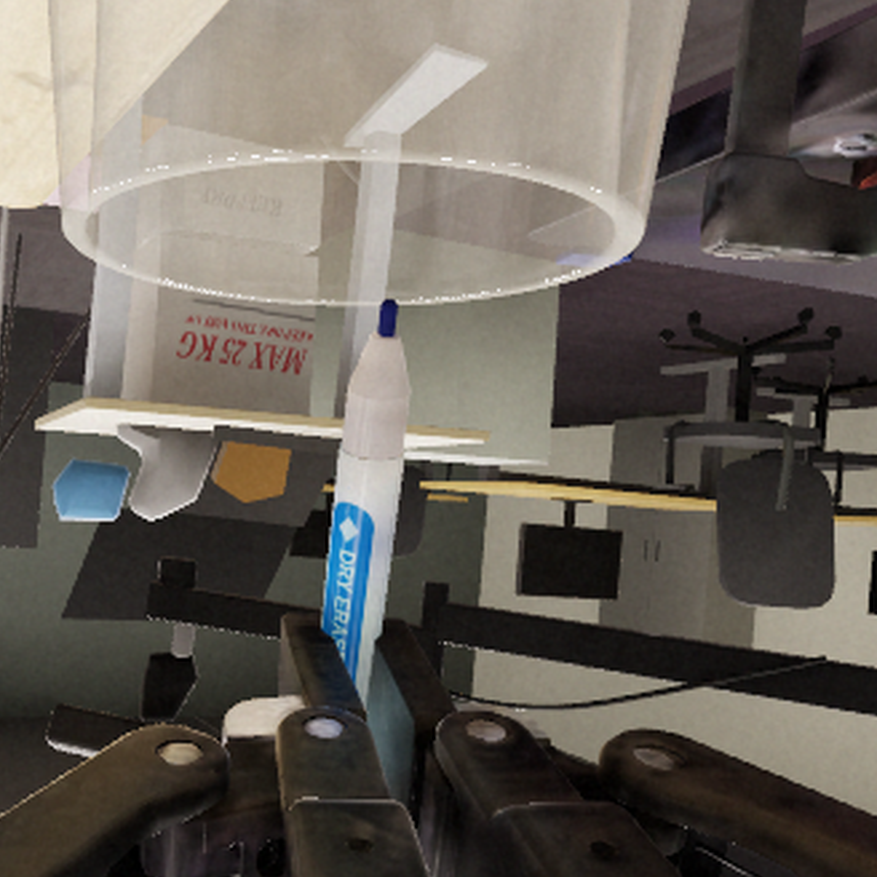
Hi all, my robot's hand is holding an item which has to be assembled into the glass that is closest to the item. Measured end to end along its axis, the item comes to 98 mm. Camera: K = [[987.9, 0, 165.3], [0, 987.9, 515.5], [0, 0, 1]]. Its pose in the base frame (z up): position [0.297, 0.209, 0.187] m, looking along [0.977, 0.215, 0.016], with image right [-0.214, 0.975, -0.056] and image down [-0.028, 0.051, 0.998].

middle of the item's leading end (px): (390,299)
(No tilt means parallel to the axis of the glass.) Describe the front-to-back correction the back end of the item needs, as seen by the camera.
Leaning toward the camera
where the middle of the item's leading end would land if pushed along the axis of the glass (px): (393,244)
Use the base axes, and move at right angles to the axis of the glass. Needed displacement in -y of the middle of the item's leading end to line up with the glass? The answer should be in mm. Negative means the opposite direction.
5.5
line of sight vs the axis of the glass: 76°
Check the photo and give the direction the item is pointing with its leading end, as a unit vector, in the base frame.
[-0.42, -0.13, -0.90]
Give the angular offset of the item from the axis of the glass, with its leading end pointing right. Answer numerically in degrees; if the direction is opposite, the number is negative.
3
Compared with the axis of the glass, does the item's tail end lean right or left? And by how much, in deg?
left, 3°
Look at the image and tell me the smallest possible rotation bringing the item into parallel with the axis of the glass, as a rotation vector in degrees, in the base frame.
[8, -25, 0]
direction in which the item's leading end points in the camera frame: [0.01, -0.89, -0.45]
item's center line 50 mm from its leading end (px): (353,609)
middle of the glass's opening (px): (338,250)
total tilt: 26°
